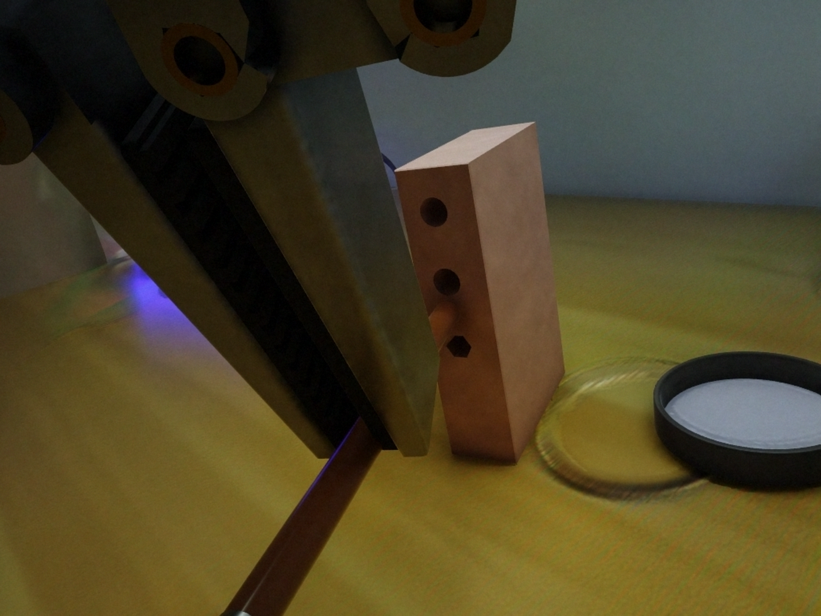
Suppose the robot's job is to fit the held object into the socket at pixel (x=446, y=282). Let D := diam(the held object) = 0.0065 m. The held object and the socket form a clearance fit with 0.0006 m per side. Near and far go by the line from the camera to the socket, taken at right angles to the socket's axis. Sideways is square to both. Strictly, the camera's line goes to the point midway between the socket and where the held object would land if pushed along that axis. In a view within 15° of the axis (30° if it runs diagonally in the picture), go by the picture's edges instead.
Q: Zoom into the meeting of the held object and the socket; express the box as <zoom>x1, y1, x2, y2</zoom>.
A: <zoom>370, 220, 520, 370</zoom>
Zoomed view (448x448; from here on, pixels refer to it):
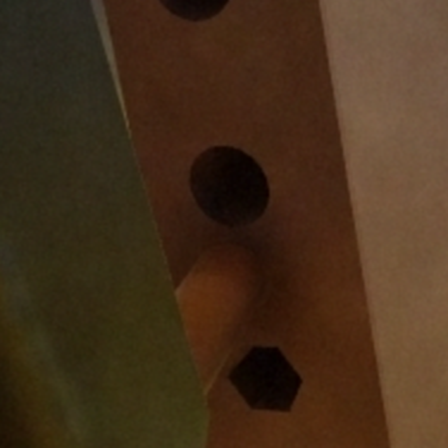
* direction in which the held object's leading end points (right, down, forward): [0.26, -0.31, 0.92]
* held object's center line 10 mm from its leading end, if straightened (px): (183, 325)
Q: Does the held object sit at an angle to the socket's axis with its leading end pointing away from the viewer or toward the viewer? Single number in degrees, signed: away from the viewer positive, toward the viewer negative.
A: 14
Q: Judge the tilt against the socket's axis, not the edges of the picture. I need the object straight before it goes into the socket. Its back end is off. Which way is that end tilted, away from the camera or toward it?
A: Toward the camera.
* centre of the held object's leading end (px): (232, 275)
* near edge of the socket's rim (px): (255, 160)
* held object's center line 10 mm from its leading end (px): (207, 313)
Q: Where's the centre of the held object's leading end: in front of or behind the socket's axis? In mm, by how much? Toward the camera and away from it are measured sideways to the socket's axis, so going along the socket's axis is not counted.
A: behind, 5 mm
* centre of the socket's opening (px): (229, 186)
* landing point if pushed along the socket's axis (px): (238, 268)
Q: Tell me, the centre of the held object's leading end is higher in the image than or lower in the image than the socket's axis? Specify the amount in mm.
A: lower, 6 mm
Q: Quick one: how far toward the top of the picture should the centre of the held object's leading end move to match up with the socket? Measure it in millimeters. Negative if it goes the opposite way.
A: 6
